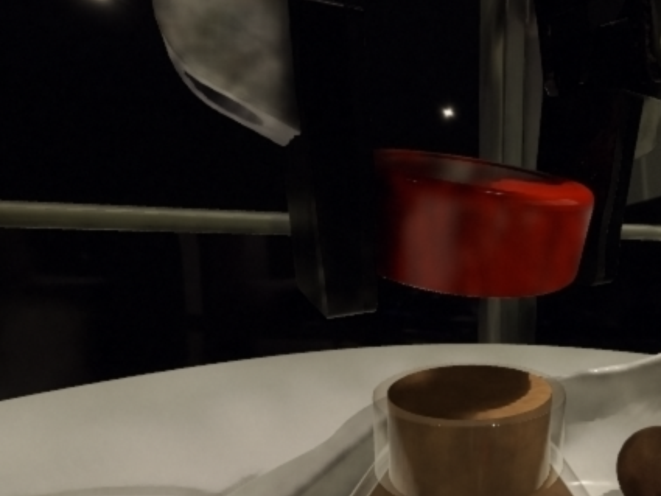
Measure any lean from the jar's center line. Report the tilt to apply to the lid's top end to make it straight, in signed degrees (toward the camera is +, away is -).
-17°
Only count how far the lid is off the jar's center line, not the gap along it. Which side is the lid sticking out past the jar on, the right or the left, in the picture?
left
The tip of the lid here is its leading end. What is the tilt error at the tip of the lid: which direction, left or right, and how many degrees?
Left, 7°
